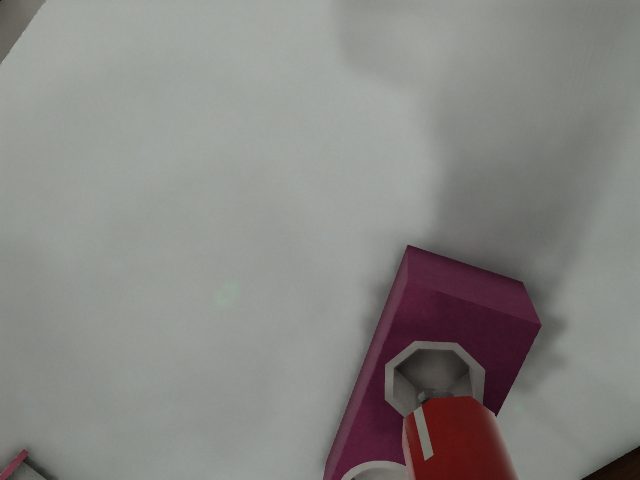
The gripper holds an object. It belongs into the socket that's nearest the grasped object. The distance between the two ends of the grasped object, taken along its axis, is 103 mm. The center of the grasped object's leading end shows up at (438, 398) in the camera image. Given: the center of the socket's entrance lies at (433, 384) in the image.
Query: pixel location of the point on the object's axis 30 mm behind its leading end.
(456, 461)

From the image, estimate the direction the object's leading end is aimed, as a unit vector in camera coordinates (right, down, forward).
[-0.05, -0.53, 0.85]

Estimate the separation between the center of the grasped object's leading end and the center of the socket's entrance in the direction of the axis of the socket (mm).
18 mm

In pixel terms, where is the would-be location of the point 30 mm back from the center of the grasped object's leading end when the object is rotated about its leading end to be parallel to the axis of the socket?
(442, 447)

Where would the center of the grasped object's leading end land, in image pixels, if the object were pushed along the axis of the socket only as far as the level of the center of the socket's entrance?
(436, 374)

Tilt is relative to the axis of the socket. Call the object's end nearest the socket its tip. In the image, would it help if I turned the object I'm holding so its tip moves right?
Yes

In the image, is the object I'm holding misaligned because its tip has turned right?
No

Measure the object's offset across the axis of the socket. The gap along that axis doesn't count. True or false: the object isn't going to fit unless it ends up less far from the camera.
False

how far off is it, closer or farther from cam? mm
closer, 5 mm

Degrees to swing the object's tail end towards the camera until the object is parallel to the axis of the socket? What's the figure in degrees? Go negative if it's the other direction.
14
